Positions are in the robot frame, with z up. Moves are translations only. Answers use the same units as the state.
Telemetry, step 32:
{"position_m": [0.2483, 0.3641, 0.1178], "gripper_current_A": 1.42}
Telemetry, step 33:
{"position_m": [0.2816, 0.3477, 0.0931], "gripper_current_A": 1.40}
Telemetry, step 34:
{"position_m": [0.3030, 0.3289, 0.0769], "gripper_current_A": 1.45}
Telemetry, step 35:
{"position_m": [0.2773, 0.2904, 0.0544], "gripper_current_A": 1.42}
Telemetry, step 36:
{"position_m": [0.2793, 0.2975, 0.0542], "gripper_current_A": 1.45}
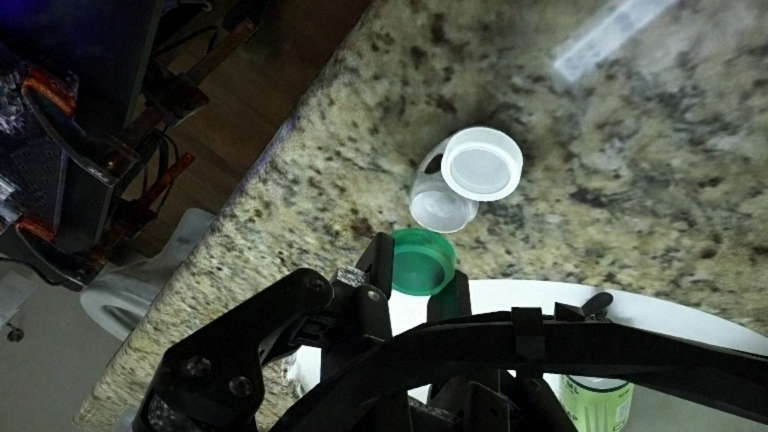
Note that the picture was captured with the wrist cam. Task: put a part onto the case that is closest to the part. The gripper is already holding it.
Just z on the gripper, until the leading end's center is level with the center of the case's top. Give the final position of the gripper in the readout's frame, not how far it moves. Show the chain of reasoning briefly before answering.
Now at [0.2793, 0.2975, 0.0542]
Move by [0.0000, 0.0000, -0.0277]
x: 0.2793 + 0.0000 = 0.2793
y: 0.2975 + 0.0000 = 0.2975
z: 0.0542 - 0.0277 = 0.0265
So: [0.2793, 0.2975, 0.0265]
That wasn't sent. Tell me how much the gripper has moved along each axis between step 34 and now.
[-0.0237, -0.0314, -0.0227]
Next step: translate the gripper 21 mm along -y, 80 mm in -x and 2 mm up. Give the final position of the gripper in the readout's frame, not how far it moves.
[0.1993, 0.2765, 0.0562]
